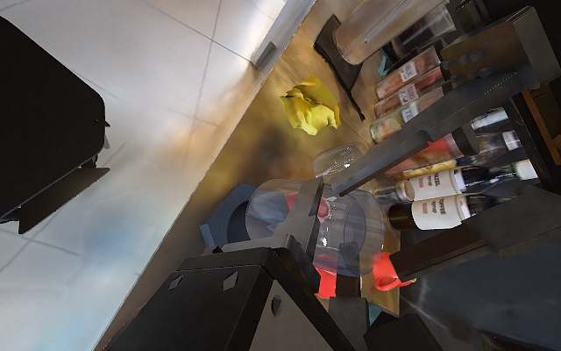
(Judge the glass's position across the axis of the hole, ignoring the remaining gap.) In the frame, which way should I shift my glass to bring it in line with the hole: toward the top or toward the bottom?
bottom
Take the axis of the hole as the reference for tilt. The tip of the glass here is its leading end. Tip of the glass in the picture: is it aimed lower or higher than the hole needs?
higher
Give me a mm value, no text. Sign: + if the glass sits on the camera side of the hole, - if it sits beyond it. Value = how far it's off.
-5.2
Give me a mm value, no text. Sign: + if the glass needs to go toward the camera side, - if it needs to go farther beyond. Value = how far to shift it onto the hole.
5.2
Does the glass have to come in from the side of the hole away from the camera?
Yes
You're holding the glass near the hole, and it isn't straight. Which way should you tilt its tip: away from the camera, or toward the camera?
away
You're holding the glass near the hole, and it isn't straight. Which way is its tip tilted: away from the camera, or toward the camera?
toward
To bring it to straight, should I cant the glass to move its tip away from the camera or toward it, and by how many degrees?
Tip away from the camera, 2°
